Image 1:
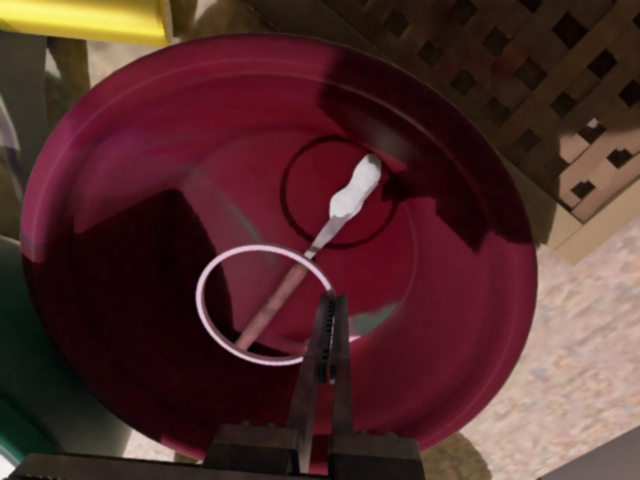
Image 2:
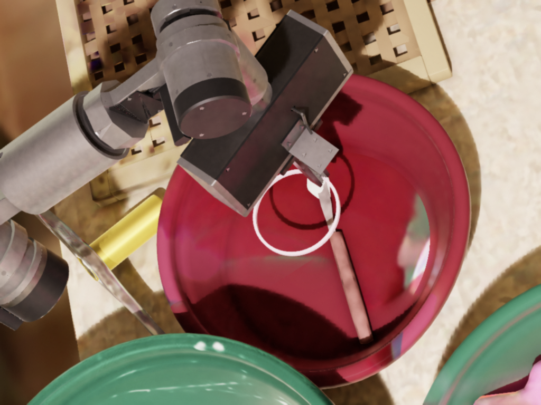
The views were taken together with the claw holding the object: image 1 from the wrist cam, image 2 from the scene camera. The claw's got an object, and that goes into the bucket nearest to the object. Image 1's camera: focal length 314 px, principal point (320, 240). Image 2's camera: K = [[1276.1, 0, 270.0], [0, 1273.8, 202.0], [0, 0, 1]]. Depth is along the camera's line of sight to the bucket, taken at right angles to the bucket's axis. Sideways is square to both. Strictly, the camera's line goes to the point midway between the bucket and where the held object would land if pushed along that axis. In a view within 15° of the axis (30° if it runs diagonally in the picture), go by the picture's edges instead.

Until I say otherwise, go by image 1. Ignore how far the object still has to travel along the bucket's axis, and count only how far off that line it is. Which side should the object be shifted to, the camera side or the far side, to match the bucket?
The far side, 14.4 mm.
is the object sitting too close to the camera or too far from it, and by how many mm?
too close to the camera, 14.4 mm
